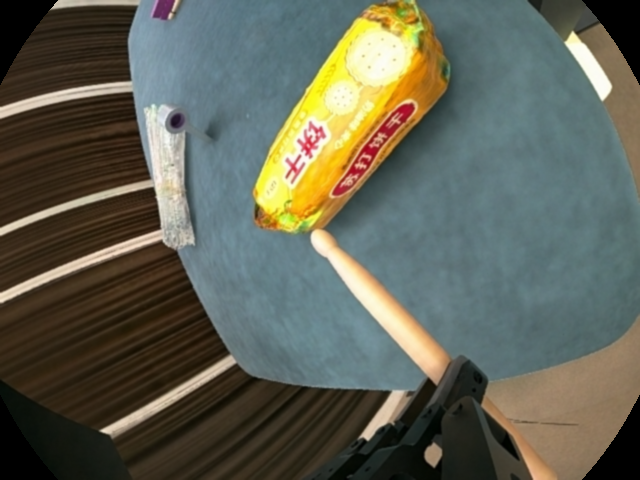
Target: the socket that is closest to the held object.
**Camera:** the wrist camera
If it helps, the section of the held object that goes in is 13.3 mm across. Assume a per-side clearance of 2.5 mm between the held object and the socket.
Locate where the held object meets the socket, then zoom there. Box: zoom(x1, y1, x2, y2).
zoom(130, 10, 420, 300)
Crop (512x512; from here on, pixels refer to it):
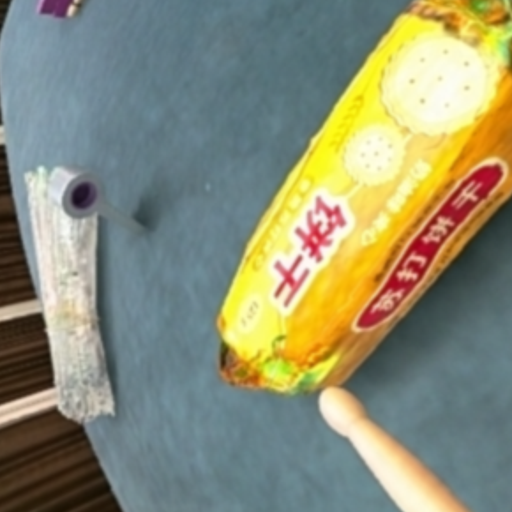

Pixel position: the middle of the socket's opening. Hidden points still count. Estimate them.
(83, 196)

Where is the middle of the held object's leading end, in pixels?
(324, 392)

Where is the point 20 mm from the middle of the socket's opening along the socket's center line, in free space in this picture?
(93, 203)

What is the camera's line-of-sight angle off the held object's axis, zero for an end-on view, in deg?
58

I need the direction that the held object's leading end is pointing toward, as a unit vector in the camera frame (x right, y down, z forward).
[-0.59, -0.64, 0.49]

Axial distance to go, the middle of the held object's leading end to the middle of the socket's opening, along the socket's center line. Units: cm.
Unclear from this far: roughly 23.1 to 26.5 cm. A closer look would settle it.

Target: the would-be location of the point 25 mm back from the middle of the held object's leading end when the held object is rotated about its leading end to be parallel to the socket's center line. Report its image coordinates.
(376, 432)

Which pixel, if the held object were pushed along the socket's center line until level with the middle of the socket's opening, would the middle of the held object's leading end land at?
(82, 204)

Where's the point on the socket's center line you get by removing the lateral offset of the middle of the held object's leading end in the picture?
(329, 379)

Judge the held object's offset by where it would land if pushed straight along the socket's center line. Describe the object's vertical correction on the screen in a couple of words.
Move it up

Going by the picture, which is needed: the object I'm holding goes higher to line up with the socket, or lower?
higher

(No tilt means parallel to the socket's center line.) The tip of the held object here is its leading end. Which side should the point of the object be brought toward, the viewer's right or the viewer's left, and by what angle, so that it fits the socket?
The viewer's left, 11°

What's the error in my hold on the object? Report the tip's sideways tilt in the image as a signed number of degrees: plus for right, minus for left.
11°
